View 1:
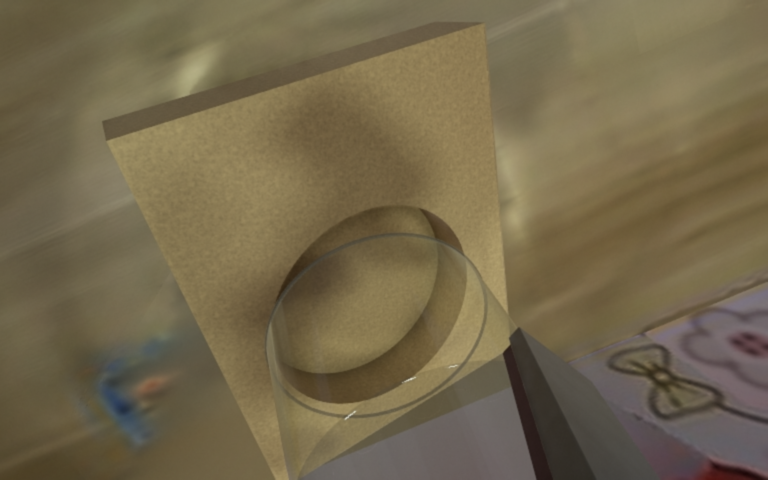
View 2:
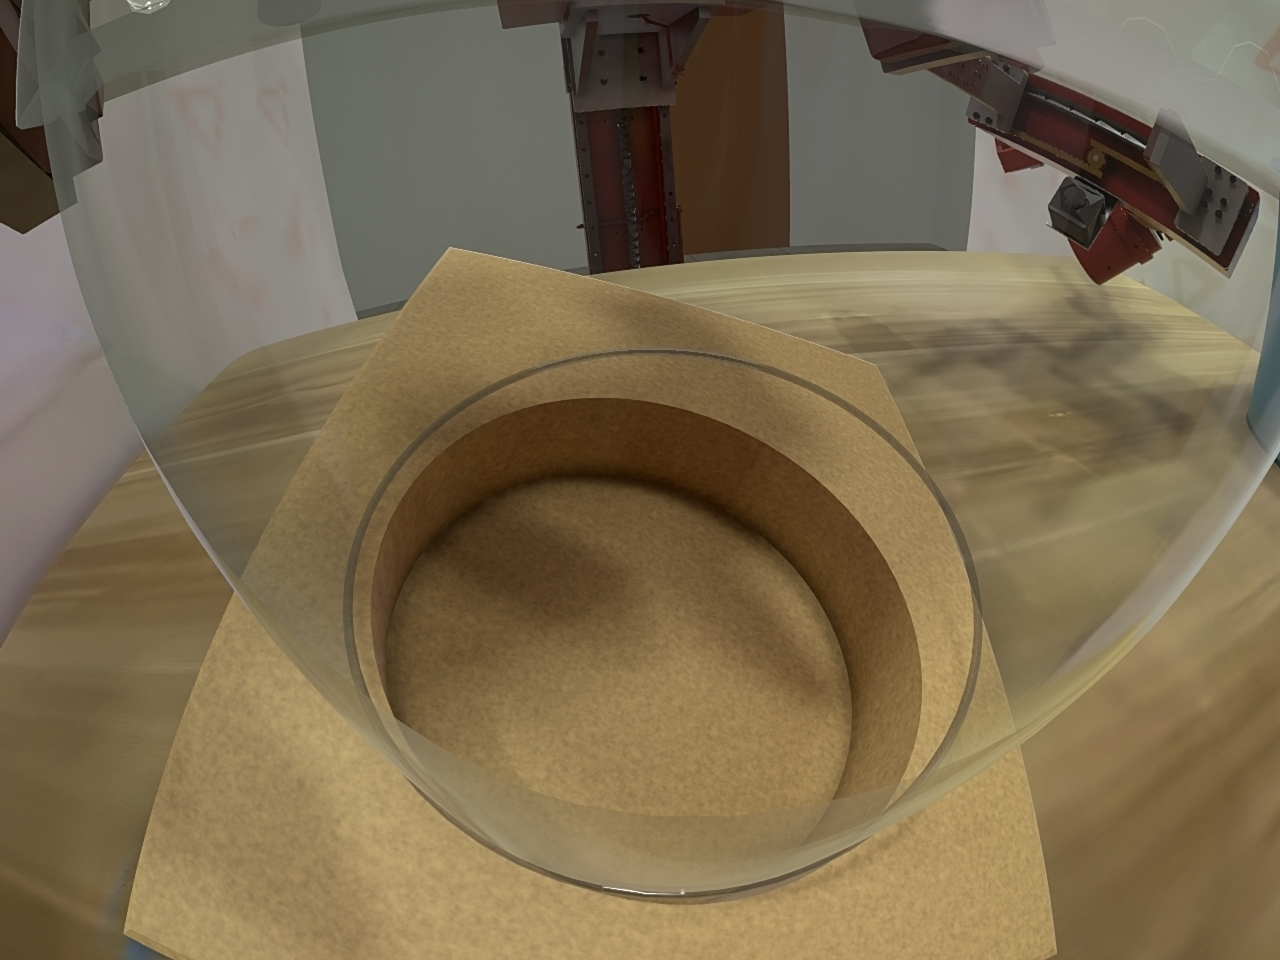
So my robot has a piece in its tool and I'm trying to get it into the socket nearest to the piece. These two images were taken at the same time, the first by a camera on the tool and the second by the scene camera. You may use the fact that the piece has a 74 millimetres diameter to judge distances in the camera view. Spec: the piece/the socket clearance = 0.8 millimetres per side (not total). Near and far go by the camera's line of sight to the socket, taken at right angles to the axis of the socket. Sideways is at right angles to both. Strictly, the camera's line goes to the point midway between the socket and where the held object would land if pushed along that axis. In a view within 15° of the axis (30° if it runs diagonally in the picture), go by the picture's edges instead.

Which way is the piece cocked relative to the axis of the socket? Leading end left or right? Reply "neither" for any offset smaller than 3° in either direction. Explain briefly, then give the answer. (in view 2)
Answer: Leading end at (672, 543)
30 mm back along its center line: (699, 299)
If it were straight, that would be at (792, 312)
The difference has a component of 83.4 px left
At about 13.05 px/mm, that's 83.4 / 13.05 = 6.4 mm
Its back end leans asin(6.4 / 30) = 12° that way, so its leading end points right
Final answer: Right
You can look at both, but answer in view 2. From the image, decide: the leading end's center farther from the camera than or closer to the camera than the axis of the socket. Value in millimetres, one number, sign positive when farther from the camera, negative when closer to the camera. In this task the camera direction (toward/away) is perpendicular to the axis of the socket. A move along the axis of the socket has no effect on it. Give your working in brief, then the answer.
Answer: View 2: leading end at (672, 543), socket at (682, 593)
View 1: leading end at (381, 333), socket at (378, 310)
Let g be the gap along the axis, d the offset away from view 2's camera, and s the offset to the right in view 2
s ≈ -4.0 mm
In view 2 it looks 4.1 mm out along the axis: 0.62 g + 0.78 d + 0.04 s = 4.1
In view 1 it looks 5.9 mm out along the axis: 0.68 g - 0.48 d + 0.56 s = 5.9
Solving: g = 10.1 mm, d = -2.6 mm
Final answer: -2.6
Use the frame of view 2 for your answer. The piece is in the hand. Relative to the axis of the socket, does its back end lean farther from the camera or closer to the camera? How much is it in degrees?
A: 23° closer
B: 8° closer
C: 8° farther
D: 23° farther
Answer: B
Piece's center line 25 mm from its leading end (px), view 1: (405, 389)
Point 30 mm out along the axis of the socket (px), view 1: (427, 358)
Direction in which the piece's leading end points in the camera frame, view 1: [-0.27, -0.47, 0.84]
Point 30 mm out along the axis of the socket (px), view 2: (789, 417)
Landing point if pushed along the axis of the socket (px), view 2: (645, 591)
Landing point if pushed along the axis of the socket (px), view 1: (367, 318)
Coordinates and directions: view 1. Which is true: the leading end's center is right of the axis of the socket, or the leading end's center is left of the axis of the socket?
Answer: Left
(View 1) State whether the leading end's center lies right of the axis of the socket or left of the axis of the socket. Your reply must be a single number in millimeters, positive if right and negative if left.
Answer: -4.7
